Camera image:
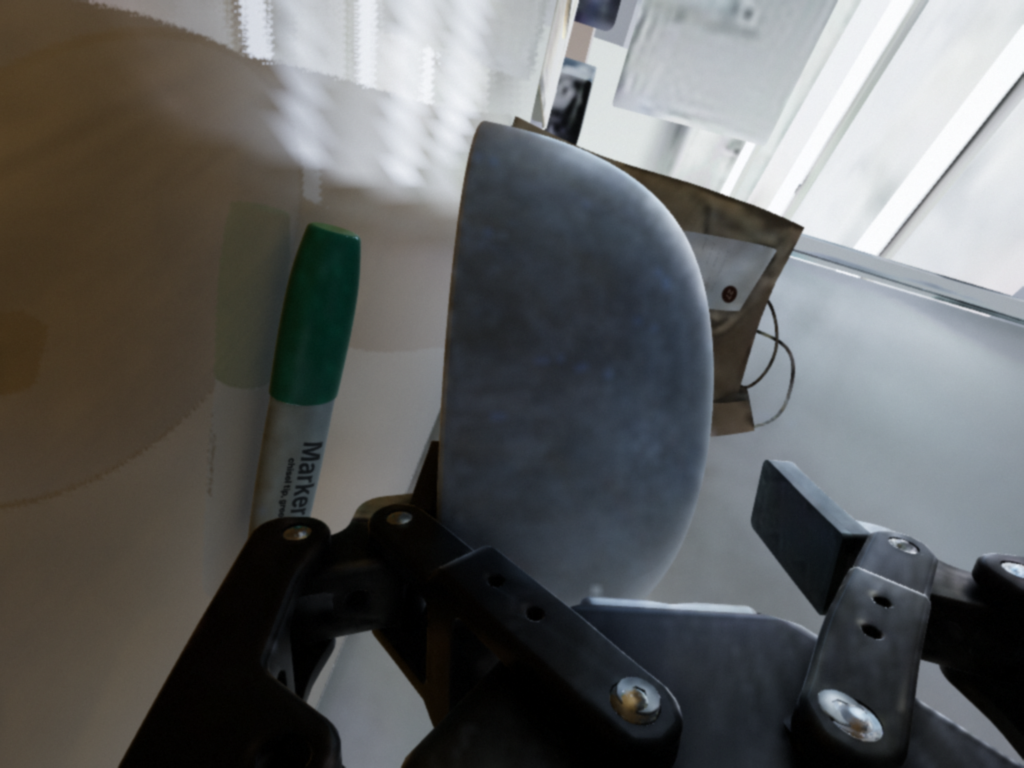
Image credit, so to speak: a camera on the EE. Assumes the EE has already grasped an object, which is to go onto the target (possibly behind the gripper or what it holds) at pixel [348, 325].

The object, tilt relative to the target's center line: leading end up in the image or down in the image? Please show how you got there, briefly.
Leading end at [471, 391]
50 mm back along its center line: [610, 401]
If it were straight, that would be at [605, 432]
The difference has a component of 31.0 px up in the image
At about 2.79 px/mm, that's 31.0 / 2.79 = 11.1 mm
Its tail end leans asin(11.1 / 50) = 13° that way, so its leading end points down in the image
Answer: down
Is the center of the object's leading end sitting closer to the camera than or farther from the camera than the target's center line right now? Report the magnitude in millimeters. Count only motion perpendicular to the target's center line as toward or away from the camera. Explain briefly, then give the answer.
Leading end at [471, 391], target at [348, 325]
Gap along the axis ≈ 40.2 mm
Pushed straight on, it lands at [364, 359]
Its miss has a component of 25.2 px farther from the camera
Scale that way ≈ 0.9 px/mm
Offset = 25.2 / 0.9 = 28.0 mm
Answer: farther, 28.0 mm
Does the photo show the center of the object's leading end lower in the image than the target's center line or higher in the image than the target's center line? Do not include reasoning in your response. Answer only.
lower
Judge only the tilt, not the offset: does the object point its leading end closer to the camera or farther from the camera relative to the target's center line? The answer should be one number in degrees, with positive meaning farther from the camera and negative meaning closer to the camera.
0
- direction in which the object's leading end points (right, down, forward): [-1.00, -0.07, 0.00]
